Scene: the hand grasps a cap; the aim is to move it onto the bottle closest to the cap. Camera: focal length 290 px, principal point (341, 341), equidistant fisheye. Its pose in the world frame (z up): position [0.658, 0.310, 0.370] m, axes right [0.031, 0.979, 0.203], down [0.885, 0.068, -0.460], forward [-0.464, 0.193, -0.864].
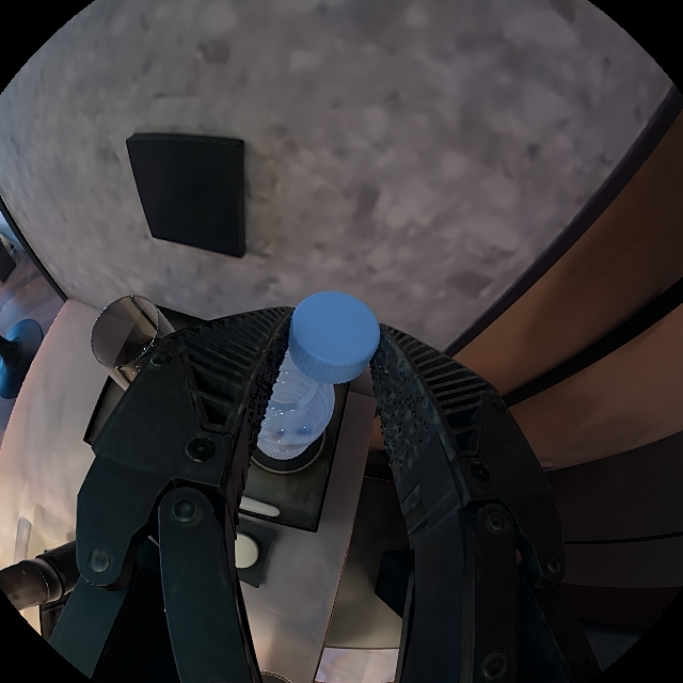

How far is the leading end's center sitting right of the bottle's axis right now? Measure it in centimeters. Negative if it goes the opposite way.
1.5
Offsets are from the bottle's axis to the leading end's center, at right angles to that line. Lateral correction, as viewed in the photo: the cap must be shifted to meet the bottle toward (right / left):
Left
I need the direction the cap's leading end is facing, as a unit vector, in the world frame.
[0.08, -0.01, -1.00]
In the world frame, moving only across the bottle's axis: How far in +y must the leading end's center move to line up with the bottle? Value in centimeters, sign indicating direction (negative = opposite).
-1.5
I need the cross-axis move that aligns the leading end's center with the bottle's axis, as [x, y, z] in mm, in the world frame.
[-1.5, -14.7, 0.0]
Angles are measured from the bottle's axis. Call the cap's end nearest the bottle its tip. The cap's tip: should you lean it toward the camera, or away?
away
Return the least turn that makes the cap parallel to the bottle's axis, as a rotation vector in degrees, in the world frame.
[1, 5, 0]
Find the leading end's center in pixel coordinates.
(329, 346)
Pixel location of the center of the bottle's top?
(286, 370)
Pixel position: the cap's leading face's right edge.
(369, 355)
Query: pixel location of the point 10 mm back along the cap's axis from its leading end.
(335, 330)
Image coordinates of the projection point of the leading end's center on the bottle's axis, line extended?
(289, 339)
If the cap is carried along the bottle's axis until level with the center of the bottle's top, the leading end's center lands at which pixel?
(318, 375)
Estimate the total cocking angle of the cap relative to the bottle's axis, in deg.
5°
